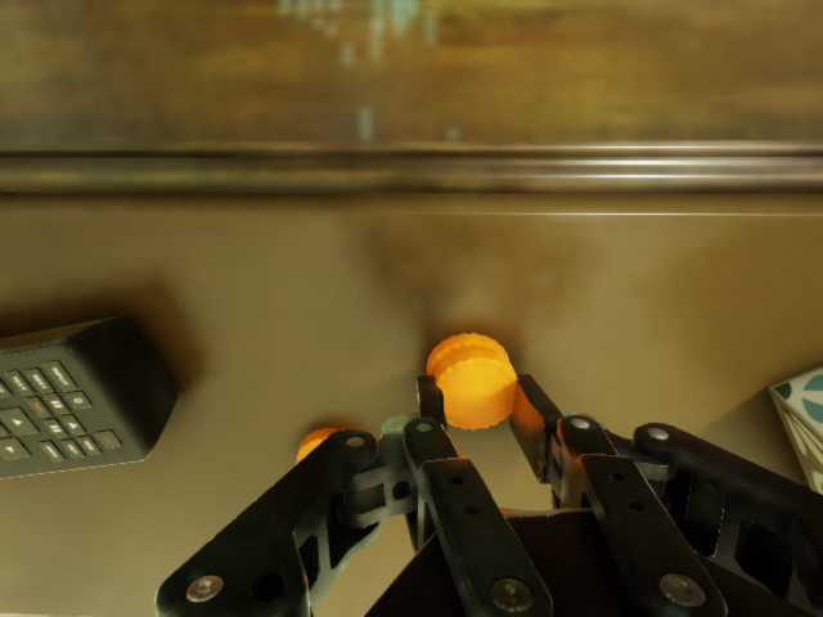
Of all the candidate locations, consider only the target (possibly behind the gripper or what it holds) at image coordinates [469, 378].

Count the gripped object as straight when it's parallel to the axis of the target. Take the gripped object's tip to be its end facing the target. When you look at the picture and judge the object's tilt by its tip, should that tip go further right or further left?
The tip should go further right.

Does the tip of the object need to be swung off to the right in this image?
Yes.

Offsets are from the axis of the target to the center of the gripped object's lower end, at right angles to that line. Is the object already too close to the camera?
No

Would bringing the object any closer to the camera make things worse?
No

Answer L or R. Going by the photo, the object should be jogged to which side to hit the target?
L

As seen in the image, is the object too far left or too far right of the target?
Too far right
